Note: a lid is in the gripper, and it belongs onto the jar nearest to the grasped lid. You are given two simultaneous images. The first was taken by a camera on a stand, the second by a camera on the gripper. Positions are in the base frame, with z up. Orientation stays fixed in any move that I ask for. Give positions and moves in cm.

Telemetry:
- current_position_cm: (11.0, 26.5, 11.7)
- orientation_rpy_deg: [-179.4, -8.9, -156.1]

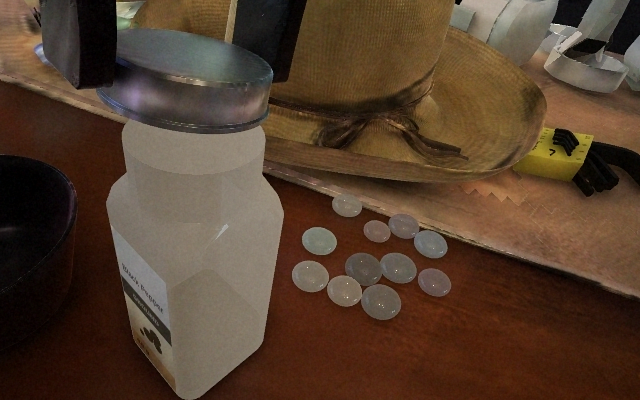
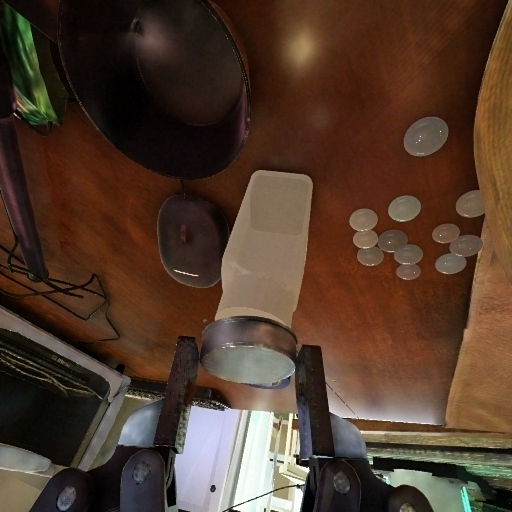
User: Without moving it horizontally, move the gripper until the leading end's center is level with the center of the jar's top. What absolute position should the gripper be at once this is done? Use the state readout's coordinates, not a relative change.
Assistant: (11.0, 26.5, 10.9)

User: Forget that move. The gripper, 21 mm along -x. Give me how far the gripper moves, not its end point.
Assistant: (-2.1, 0.0, 0.0)
